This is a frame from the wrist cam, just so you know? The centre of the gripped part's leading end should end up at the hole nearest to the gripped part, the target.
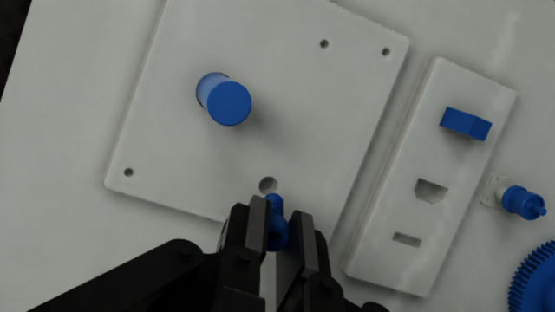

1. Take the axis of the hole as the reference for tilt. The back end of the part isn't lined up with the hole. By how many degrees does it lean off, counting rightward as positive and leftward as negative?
-13°
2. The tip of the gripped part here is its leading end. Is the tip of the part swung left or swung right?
It's swung right.
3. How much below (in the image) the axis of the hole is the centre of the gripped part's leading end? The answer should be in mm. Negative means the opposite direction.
1.7
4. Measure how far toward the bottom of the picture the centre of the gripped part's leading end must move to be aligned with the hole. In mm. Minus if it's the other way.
-1.7
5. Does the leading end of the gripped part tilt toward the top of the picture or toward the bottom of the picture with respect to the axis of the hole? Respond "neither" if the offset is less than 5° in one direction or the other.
Up
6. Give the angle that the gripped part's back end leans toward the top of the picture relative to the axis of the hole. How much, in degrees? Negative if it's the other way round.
-13
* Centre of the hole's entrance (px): (268, 186)
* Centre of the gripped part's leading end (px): (273, 200)
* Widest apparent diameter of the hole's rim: 19 px
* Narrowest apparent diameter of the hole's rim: 18 px
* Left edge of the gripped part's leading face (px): (263, 200)
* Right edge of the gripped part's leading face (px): (283, 201)
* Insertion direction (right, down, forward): [-0.23, -0.22, 0.95]
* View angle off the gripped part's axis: 31°
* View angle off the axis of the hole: 20°
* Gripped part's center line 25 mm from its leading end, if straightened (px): (287, 220)
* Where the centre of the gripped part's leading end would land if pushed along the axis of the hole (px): (265, 189)
